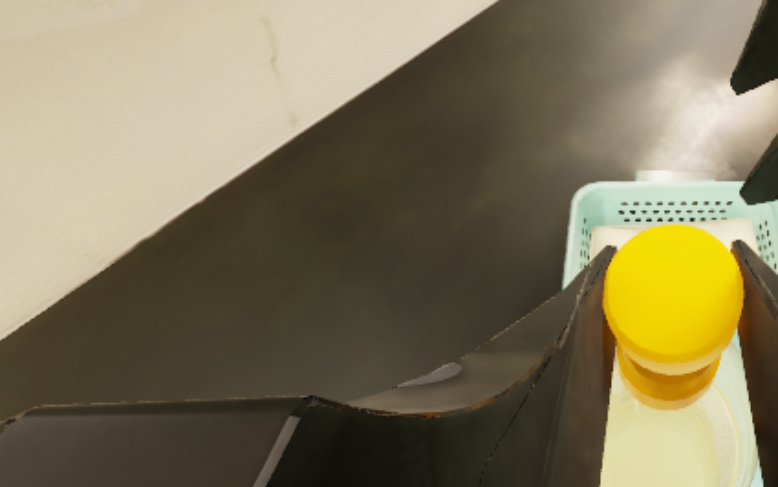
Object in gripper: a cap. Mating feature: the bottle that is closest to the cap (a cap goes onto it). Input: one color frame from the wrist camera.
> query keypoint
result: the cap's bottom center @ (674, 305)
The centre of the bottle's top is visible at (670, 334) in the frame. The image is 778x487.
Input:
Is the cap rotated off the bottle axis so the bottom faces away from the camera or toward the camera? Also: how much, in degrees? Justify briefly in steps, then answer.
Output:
If it were straight, the cap would be seen about 25° from end-on
It's seen about 17° from end-on
Its top leans 25 - 17 = 8° toward the camera, so its bottom points away from the camera
Answer: 8° away

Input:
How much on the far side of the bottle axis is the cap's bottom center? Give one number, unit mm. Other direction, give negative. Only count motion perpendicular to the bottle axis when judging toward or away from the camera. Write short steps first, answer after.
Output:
Bottom at (674, 305), bottle at (670, 334)
Gap along the axis ≈ 19.0 mm
Pushed straight on, it lands at (670, 335)
Its miss has a component of 0.8 px toward the camera
Scale that way ≈ 3.48 px/mm
Offset = 0.8 / 3.48 = 0.2 mm
Answer: -0.2

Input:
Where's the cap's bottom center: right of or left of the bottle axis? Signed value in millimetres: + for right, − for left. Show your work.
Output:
Bottom at (674, 305), bottle at (670, 334)
Gap along the axis ≈ 19.0 mm
Pushed straight on, it lands at (670, 335)
Its miss has a component of 0.3 px left
Scale that way ≈ 3.54 px/mm
Offset = 0.3 / 3.54 = 0.1 mm
Answer: -0.1

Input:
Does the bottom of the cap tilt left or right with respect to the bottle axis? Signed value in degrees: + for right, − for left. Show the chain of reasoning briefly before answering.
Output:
Bottom at (674, 305)
10 mm back along its center line: (673, 293)
If it were straight, that would be at (677, 287)
The difference has a component of 3.1 px left
At about 4.19 px/mm, that's 3.1 / 4.19 = 0.7 mm
Its top leans asin(0.7 / 10) = 4° that way, so its bottom points right
Answer: +4
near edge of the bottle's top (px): (663, 385)
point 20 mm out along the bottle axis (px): (675, 303)
